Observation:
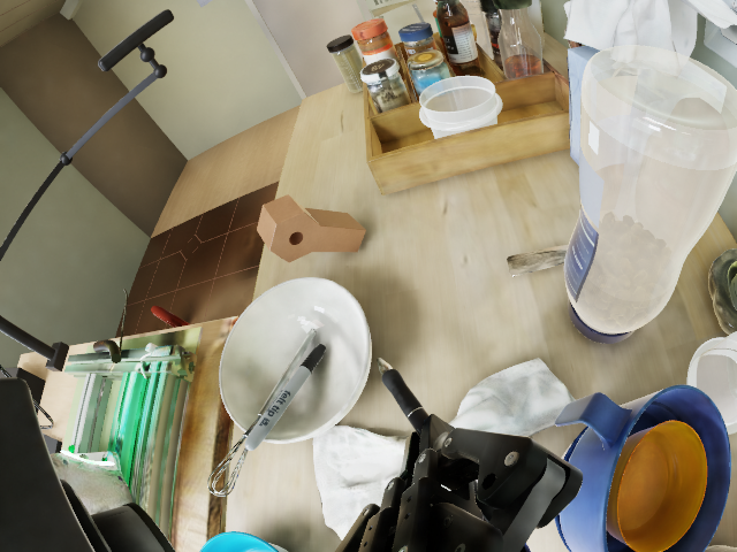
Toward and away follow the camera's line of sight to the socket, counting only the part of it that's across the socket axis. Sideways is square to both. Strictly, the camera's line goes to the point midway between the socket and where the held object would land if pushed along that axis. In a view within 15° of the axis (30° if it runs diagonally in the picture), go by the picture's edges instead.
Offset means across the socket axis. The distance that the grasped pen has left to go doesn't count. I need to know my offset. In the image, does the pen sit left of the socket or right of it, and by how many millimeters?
Left of it, 7 mm

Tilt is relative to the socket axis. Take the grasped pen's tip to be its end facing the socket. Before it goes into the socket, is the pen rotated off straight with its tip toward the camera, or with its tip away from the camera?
It's rotated with its tip away from the camera.

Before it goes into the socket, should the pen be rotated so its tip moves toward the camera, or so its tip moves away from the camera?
It should be rotated so its tip moves toward the camera.

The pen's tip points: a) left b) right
b

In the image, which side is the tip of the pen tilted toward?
Right

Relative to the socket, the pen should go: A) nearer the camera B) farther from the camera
A

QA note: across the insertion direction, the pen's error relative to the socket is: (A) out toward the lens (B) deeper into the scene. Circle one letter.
B

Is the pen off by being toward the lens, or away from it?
Away from the lens, 2 mm.
